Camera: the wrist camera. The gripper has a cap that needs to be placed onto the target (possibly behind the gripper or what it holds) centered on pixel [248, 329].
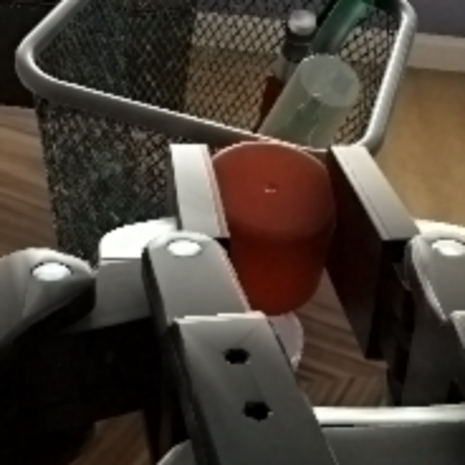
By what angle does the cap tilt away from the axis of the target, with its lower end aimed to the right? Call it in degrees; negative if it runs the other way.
+0.7
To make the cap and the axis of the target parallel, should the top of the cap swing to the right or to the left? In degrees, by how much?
0.7° right
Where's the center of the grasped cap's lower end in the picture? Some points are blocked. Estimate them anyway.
[254, 263]
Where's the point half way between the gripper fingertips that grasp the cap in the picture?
[262, 193]
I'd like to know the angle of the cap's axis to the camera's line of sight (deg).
40.1
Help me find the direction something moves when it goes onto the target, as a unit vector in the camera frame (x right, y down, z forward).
[-0.08, 0.77, 0.64]
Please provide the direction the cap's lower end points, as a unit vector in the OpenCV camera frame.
[-0.04, 0.70, 0.71]
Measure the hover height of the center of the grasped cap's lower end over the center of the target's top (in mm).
19
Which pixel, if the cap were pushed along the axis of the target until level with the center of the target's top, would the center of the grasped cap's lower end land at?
[239, 328]
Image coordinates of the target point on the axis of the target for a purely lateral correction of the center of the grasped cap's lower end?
[263, 265]
